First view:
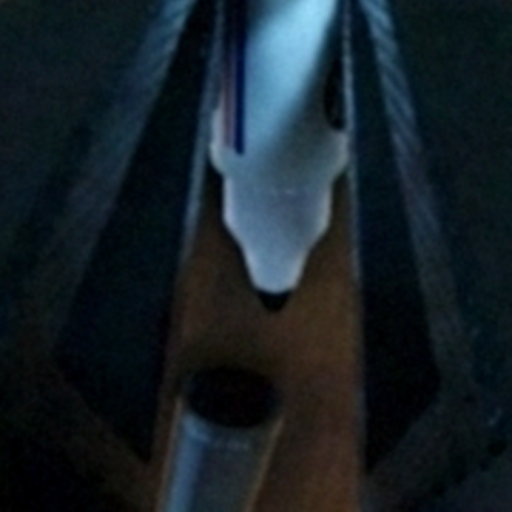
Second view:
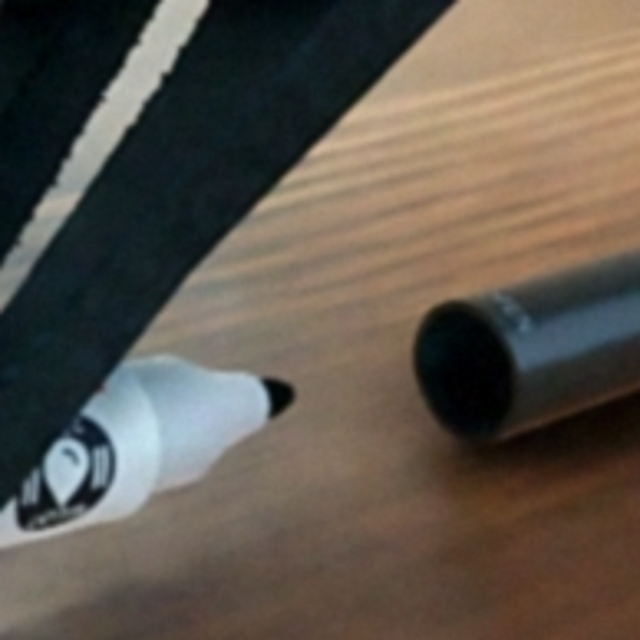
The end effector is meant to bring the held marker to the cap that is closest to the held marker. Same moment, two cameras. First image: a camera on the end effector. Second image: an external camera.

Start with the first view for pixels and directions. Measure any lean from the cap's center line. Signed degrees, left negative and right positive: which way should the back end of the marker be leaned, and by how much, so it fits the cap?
+8°
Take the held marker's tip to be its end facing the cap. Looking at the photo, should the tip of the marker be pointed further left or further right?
It should be pointed further left.
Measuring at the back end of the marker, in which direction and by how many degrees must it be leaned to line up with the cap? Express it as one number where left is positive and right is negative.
-8°
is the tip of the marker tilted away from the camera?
yes
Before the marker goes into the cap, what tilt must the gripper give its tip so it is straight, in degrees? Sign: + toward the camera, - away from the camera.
+7°
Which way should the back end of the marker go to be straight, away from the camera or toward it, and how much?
Away from the camera, 7 degrees.
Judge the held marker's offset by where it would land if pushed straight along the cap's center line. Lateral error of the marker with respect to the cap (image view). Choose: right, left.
Right
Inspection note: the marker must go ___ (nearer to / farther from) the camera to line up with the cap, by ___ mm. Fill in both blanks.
Farther from, 2.8 mm
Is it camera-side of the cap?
Yes.
